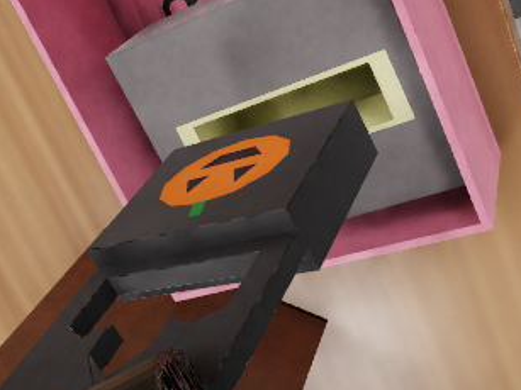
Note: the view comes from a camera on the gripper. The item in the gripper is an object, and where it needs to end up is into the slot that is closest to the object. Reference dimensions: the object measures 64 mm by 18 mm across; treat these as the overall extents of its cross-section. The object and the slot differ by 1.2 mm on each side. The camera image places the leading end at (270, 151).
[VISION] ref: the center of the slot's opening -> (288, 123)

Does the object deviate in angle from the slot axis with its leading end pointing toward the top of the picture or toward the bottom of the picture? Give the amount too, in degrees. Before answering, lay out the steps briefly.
Leading end at (270, 151)
50 mm back along its center line: (197, 255)
If it were straight, that would be at (213, 238)
The difference has a component of 21.0 px toward the bottom of the picture
At about 3.4 px/mm, that's 21.0 / 3.4 = 6.2 mm
Its back end leans asin(6.2 / 50) = 7° that way, so its leading end points toward the top of the picture
Answer: 7° up
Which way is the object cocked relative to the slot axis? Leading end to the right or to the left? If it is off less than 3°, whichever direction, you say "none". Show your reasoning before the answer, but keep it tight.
Leading end at (270, 151)
50 mm back along its center line: (197, 255)
If it were straight, that would be at (213, 238)
The difference has a component of 17.0 px to the left
At about 3.86 px/mm, that's 17.0 / 3.86 = 4.4 mm
Its back end leans asin(4.4 / 50) = 5° that way, so its leading end points to the right
Answer: Right
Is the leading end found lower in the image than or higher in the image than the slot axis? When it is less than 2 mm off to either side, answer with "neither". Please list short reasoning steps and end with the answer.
Leading end at (270, 151), slot at (288, 123)
Gap along the axis ≈ 30.4 mm
Pushed straight in, it lands at (295, 111)
Its miss has a component of 12.7 px toward the top of the picture
Scale that way ≈ 2.77 px/mm
Offset = 12.7 / 2.77 = 4.6 mm
Answer: Higher
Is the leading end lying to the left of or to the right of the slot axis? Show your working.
Leading end at (270, 151), slot at (288, 123)
Gap along the axis ≈ 30.4 mm
Pushed straight in, it lands at (295, 111)
Its miss has a component of 6.7 px to the right
Scale that way ≈ 2.97 px/mm
Offset = 6.7 / 2.97 = 2.3 mm
Answer: Right
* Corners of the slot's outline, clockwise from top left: (192, 127), (368, 61), (394, 119), (219, 177)
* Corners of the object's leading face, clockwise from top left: (173, 149), (352, 98), (379, 153), (200, 195)
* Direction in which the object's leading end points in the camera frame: [0.39, -0.53, 0.76]
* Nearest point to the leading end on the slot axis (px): (262, 163)
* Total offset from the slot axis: 5.1 mm
